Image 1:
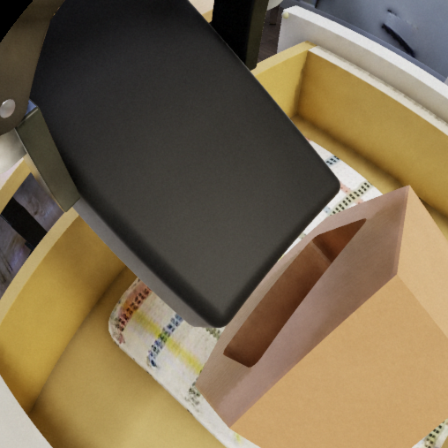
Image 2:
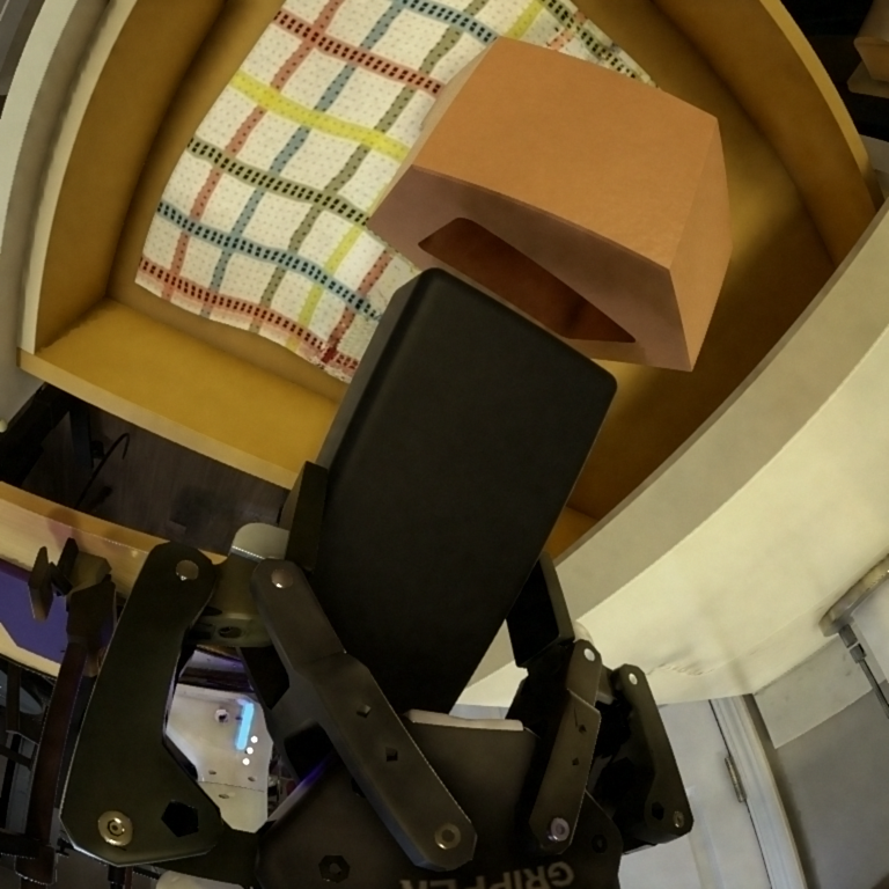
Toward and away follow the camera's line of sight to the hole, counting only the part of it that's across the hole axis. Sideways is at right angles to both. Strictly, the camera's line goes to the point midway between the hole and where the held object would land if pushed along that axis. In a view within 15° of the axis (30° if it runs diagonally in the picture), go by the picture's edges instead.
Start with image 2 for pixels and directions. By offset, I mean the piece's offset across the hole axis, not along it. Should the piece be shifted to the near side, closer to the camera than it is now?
No
